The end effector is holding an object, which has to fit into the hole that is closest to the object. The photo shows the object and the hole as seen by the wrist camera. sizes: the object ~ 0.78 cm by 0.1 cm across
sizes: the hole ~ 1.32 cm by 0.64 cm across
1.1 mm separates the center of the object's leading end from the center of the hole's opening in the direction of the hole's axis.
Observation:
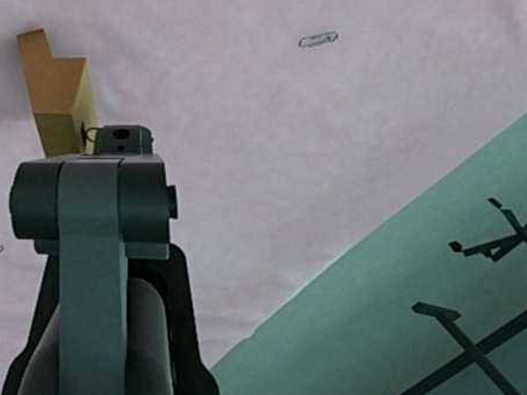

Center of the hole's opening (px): [83, 135]
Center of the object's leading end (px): [85, 134]
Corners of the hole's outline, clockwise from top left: [82, 118], [87, 140], [84, 151], [80, 130]
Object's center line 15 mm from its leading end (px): [120, 136]
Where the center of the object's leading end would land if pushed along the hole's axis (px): [82, 134]
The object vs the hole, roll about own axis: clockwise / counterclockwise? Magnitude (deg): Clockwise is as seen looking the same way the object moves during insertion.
Unclear from this view: somewhere between 32° clockwise and 4° clockwise. I'd look again from closer, or from another side.
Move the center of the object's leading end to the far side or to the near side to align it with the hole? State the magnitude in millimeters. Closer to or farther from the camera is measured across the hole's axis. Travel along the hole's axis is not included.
Hard to tell from this view: probably between 1.0 mm to the far side and 11.0 mm to the far side. I'd look again from closer, or from another side.
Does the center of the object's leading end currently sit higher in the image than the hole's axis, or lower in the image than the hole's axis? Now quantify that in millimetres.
0.2 mm higher
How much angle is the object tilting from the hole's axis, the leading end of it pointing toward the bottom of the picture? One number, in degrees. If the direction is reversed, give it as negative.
-1
